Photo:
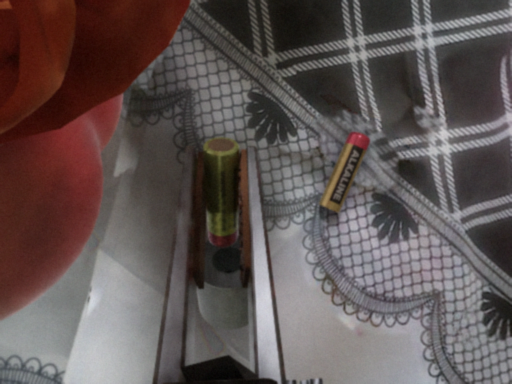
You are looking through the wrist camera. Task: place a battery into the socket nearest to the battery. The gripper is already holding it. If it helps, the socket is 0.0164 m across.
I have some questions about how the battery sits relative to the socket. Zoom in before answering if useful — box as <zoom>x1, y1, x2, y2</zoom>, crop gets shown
<zoom>140, 140, 310, 310</zoom>
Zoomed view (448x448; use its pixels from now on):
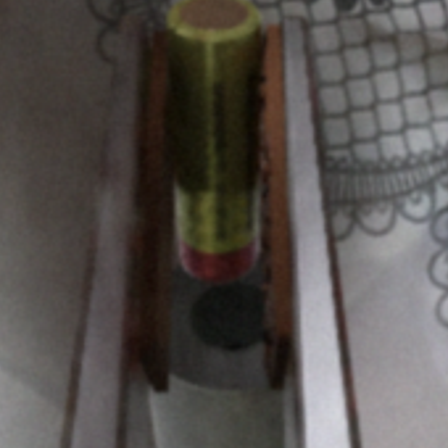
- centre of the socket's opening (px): (233, 315)
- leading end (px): (219, 264)
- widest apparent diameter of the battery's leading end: 68 px
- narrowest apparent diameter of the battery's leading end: 48 px
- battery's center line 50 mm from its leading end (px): (214, 13)
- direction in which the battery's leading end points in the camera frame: [-0.04, 0.80, 0.59]
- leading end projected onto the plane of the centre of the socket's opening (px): (222, 319)
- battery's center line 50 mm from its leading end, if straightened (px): (205, 18)
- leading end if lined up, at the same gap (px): (230, 259)
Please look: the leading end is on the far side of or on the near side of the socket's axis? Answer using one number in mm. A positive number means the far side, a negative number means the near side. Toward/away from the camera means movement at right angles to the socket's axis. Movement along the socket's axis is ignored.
-1.0
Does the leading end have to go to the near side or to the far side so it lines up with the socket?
far side
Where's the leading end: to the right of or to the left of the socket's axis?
left
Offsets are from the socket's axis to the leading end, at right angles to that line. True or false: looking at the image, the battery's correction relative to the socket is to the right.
True
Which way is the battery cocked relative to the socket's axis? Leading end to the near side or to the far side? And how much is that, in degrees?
near side, 1 deg
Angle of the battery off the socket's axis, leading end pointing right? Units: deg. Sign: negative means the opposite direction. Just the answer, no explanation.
-1
